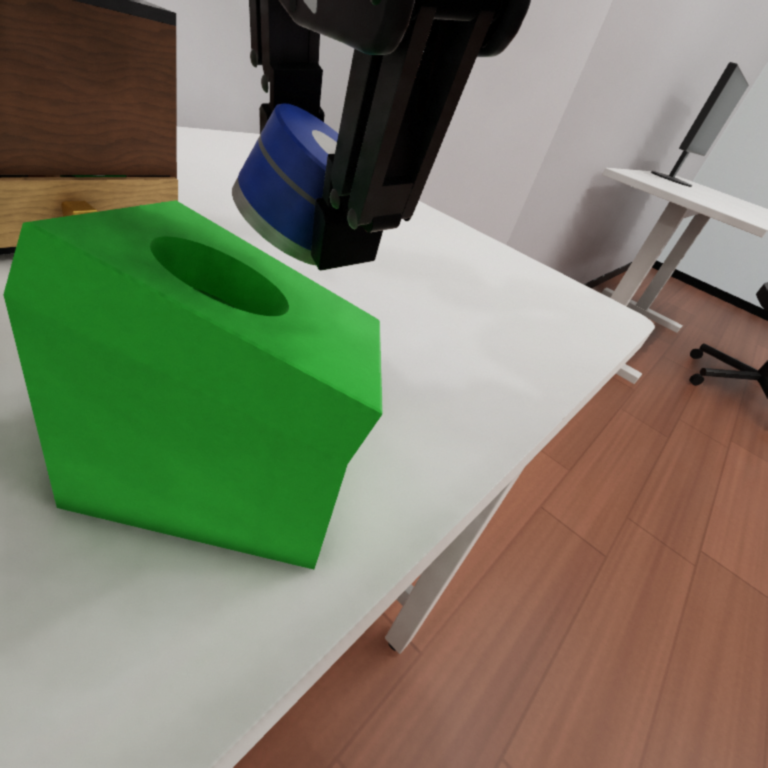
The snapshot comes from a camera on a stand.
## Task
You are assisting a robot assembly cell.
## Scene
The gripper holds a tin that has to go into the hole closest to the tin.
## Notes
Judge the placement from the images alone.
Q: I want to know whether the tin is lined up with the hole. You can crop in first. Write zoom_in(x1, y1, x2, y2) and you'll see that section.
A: zoom_in(110, 110, 410, 410)
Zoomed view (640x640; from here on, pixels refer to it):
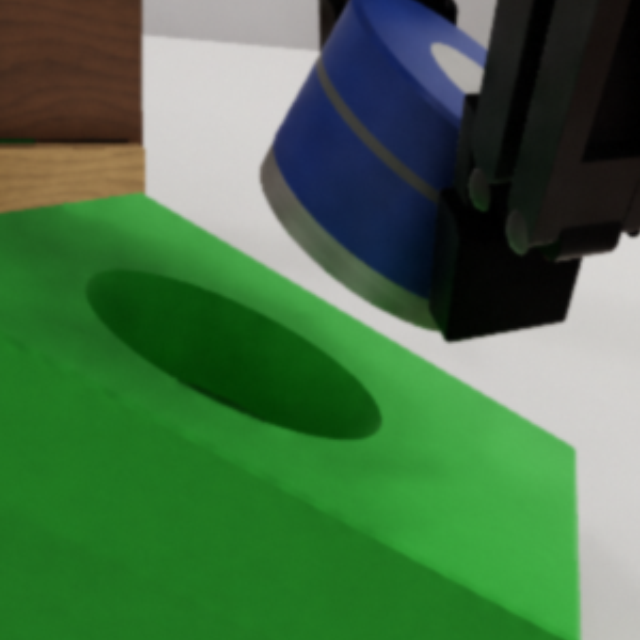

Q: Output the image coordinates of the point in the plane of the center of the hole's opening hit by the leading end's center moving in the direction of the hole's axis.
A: (315, 370)

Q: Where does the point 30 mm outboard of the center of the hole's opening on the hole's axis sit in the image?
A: (334, 162)

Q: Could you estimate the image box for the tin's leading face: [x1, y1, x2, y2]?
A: [259, 151, 483, 334]

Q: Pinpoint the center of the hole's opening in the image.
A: (245, 353)

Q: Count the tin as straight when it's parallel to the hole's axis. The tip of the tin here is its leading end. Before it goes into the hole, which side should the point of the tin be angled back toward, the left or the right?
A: It should be angled back toward the right.

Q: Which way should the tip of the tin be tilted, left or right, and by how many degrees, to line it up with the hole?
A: Right, 6 degrees

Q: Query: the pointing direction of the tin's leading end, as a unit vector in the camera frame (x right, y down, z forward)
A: [-0.62, 0.59, 0.51]

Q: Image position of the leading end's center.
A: (379, 242)

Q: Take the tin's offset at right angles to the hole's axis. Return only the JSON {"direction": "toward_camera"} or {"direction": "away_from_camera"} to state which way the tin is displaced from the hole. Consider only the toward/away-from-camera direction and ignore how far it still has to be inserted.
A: {"direction": "away_from_camera"}

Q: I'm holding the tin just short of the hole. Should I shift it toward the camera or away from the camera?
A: I should shift it toward the camera.

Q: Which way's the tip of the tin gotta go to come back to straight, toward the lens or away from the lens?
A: Toward

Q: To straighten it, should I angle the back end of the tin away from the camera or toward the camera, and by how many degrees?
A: Away from the camera, 14 degrees

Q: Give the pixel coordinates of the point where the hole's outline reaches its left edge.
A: (92, 275)
